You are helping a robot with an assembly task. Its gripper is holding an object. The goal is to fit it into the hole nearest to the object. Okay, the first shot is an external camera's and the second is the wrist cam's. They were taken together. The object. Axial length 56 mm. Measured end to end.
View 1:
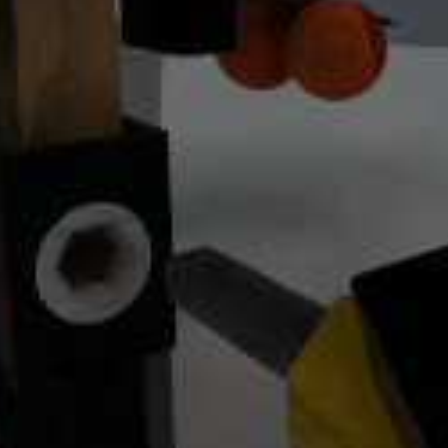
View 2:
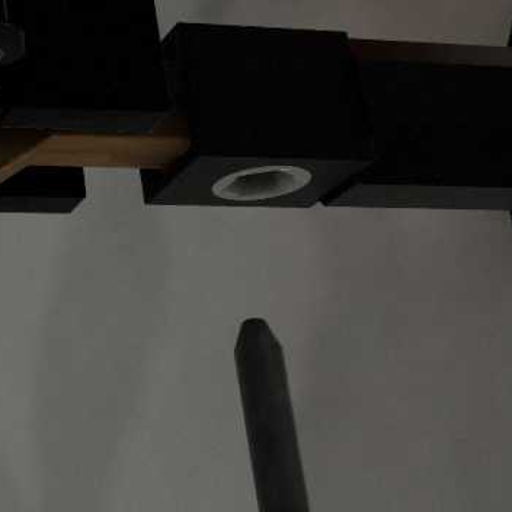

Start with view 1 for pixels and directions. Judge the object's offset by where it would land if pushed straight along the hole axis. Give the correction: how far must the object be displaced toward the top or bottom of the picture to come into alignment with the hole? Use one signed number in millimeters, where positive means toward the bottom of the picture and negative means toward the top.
+5.4 mm
